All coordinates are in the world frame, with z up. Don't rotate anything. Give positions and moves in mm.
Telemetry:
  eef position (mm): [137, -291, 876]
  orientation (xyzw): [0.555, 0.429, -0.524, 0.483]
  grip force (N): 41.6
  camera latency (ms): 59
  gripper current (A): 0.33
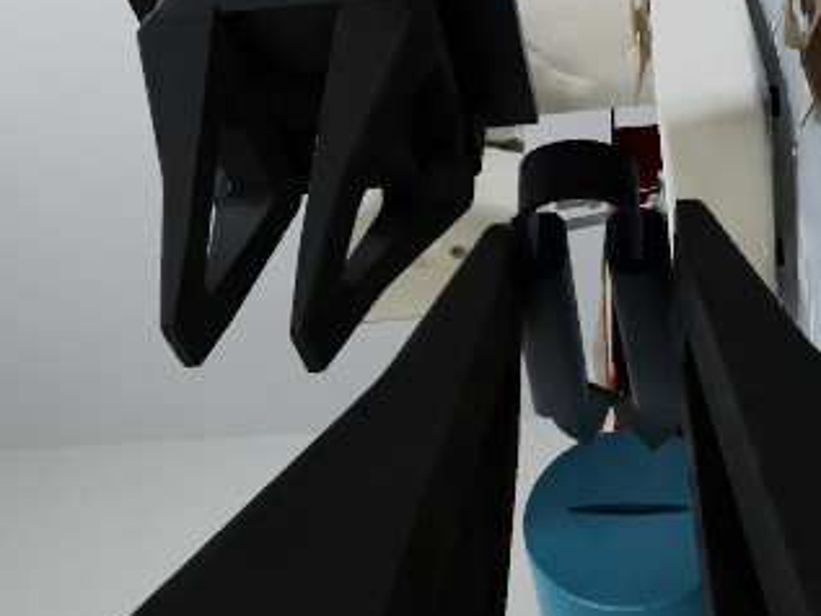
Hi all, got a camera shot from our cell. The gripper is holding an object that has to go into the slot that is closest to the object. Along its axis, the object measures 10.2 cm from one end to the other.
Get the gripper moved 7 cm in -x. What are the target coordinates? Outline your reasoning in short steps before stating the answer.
Now at [137, -291, 876]
Move by [-70, 0, 0]
x: 137 - 70 = 67
y: -291 + 0 = -291
z: 876 + 0 = 876
Answer: [67, -291, 876]
